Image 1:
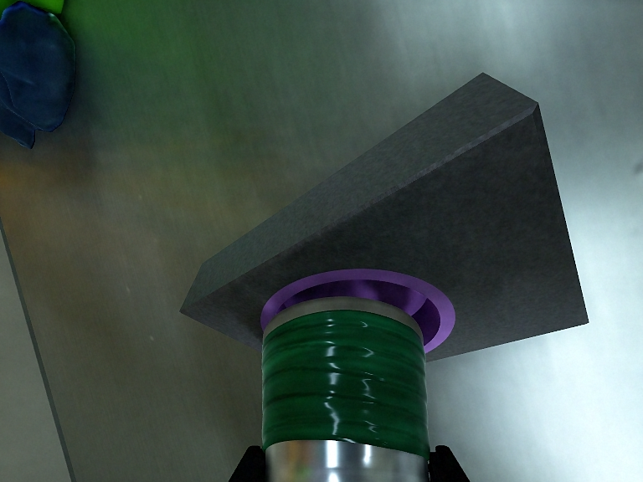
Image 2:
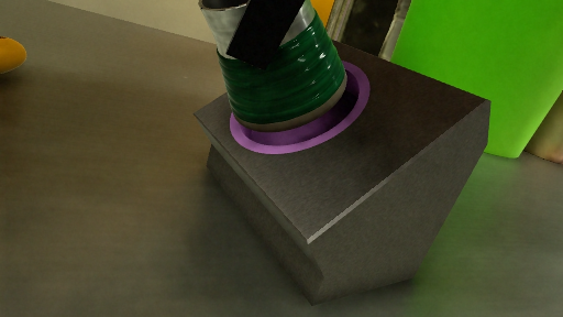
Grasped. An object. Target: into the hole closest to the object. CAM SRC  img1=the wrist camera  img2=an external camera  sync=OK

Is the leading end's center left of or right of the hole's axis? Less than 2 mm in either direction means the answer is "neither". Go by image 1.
Left
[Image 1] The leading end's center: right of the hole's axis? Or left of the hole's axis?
Left
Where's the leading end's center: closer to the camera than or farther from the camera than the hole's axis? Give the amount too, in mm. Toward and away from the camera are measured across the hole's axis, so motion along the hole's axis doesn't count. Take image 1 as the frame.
Farther, 3.3 mm
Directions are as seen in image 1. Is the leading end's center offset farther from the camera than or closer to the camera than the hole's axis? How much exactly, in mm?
Farther, 3.3 mm
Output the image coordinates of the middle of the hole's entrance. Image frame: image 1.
x=355, y=330
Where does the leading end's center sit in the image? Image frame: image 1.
x=341, y=341
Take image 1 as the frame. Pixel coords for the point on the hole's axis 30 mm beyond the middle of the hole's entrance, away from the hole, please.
x=360, y=427
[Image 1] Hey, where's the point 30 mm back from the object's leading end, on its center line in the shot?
x=343, y=440
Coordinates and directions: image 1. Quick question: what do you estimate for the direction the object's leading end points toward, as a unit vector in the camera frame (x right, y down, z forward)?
[0.04, -0.67, 0.74]
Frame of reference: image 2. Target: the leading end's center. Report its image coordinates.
x=288, y=92
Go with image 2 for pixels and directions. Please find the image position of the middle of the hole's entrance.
x=296, y=101
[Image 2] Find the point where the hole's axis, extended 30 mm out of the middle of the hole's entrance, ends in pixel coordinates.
x=276, y=46
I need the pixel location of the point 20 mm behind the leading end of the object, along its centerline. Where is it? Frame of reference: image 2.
x=275, y=56
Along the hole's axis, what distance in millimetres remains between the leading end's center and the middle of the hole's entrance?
2.7 mm
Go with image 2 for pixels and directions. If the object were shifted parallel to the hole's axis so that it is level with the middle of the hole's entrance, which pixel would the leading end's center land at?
x=289, y=96
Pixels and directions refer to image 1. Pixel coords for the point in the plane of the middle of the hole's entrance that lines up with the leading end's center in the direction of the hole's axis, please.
x=341, y=334
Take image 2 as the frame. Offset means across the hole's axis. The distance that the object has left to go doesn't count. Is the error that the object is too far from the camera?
Yes
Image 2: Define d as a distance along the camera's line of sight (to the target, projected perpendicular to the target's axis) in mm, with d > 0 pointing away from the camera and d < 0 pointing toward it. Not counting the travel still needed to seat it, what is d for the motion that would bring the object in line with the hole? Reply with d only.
-5.7
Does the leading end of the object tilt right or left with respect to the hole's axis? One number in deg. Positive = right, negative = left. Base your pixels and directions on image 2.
-1.0
